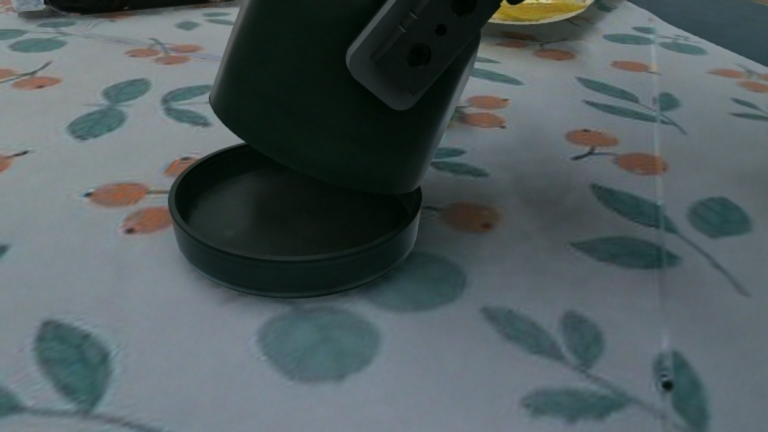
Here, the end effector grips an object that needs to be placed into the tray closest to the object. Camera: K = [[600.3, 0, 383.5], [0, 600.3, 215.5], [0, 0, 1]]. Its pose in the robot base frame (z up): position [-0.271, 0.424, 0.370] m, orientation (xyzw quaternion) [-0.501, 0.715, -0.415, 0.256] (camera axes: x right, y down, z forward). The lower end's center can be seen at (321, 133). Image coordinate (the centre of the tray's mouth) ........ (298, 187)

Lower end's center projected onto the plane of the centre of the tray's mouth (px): (321, 171)

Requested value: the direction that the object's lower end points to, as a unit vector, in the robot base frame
[0.05, 0.36, -0.93]
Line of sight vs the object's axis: 71 degrees

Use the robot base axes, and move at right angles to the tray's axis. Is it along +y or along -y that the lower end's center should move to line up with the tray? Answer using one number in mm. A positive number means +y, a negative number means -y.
10.7
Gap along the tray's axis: 14.9 mm
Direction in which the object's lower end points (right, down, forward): [-0.40, 0.82, 0.41]

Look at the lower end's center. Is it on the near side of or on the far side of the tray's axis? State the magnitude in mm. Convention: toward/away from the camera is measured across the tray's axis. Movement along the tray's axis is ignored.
Far side, 11.3 mm

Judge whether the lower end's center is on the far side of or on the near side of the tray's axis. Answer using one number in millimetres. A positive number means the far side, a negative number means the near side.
11.3

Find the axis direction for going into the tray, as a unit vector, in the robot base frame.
[0.00, 0.00, -1.00]
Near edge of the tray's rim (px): (297, 256)

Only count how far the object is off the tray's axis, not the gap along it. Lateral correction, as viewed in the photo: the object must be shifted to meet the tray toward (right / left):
Left

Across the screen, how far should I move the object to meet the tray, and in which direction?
8.0 mm to the left

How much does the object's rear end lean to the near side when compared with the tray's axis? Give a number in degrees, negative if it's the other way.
-3

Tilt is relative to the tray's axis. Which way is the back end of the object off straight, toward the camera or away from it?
Away from the camera, by 3°.
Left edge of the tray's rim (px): (176, 188)
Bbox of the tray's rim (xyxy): [174, 138, 414, 255]
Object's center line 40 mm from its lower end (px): (366, 21)
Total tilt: 21 degrees
